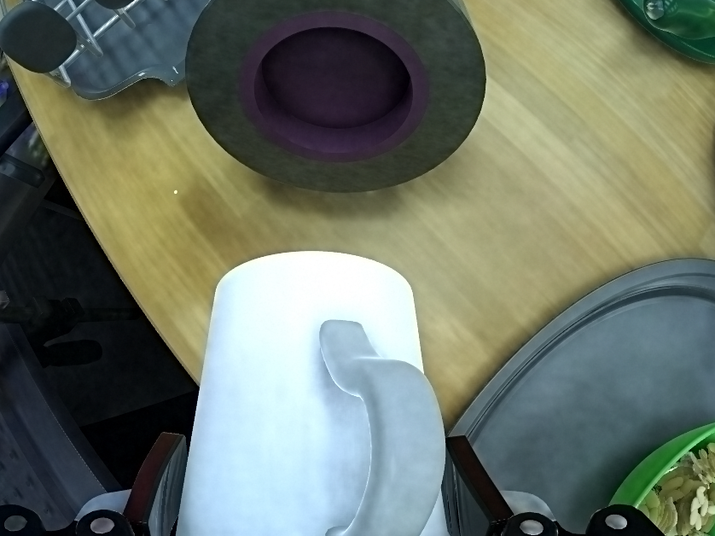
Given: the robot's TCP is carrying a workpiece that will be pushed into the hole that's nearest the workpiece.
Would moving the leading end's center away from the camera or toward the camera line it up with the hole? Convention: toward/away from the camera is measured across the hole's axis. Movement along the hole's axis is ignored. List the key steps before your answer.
Leading end at (313, 303), hole at (332, 96)
Gap along the axis ≈ 83.0 mm
Pushed straight in, it lands at (332, 127)
Its miss has a component of 30.9 px away from the camera
Scale that way ≈ 1.79 px/mm
Offset = 30.9 / 1.79 = 17.3 mm
Answer: toward
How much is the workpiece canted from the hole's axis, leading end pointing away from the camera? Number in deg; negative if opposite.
2
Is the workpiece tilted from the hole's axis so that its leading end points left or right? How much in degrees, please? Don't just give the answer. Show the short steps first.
Leading end at (313, 303)
50 mm back along its center line: (313, 459)
If it were straight, that would be at (298, 459)
The difference has a component of 14.9 px right
At about 3.59 px/mm, that's 14.9 / 3.59 = 4.2 mm
Its tail end leans asin(4.2 / 50) = 5° that way, so its leading end points left
Answer: left, 5°
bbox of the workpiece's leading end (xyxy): [215, 249, 412, 338]
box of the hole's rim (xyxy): [254, 26, 412, 152]
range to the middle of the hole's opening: 18.1 cm
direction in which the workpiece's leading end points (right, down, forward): [-0.02, -0.78, 0.62]
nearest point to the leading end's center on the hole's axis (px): (311, 277)
